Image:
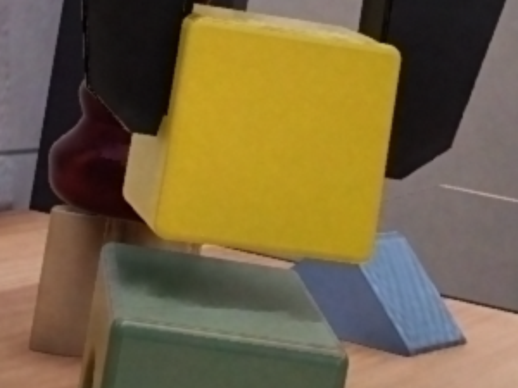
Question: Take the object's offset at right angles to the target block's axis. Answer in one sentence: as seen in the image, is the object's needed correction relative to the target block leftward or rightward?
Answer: Its needed correction is leftward.
